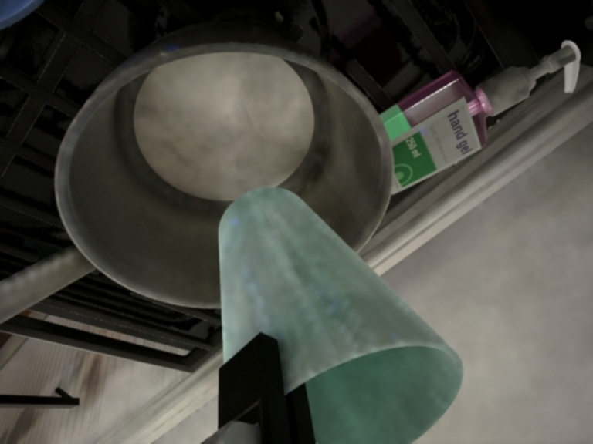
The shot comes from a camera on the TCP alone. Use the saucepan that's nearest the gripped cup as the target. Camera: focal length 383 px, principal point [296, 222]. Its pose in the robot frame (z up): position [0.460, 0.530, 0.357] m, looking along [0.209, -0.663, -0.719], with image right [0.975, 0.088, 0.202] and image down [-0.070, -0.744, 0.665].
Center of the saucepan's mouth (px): [239, 212]
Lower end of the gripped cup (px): [263, 225]
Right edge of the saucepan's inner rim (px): [387, 186]
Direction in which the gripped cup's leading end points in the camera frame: [-0.32, -0.55, 0.77]
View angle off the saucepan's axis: 40.8 degrees
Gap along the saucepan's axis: 5.6 mm
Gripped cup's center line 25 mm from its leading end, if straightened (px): [270, 255]
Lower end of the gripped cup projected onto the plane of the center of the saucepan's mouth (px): [262, 219]

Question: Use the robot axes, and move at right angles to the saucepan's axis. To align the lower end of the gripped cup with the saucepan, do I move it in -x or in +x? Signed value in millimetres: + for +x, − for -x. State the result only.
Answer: -13.9

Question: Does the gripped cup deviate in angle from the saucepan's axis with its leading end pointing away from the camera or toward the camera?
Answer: Away

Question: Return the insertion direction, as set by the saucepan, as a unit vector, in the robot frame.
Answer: [0.00, 0.00, -1.00]

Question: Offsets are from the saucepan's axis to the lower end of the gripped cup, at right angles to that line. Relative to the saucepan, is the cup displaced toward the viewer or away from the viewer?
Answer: Away from the viewer

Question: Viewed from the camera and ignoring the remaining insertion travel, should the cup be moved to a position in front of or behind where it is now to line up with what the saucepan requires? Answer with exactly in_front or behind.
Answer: in_front

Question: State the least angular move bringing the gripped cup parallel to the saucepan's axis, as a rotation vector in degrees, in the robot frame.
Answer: [7, -6, 0]
